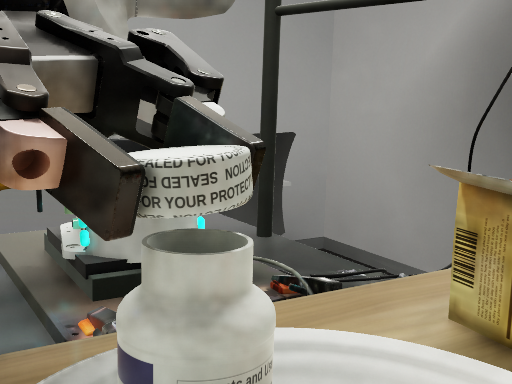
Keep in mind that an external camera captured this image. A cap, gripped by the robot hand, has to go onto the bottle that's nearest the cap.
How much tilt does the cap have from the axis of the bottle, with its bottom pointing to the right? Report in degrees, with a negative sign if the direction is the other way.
5
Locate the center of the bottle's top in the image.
(197, 239)
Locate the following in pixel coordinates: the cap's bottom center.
(184, 204)
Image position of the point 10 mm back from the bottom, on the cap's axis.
(181, 170)
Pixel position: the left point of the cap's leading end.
(115, 210)
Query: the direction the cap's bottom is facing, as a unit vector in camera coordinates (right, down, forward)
[0.06, 0.98, 0.16]
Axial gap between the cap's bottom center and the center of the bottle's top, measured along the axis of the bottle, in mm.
10 mm
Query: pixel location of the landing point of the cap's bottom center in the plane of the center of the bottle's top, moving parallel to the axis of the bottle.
(184, 239)
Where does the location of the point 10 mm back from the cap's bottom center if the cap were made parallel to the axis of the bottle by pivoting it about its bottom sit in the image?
(184, 170)
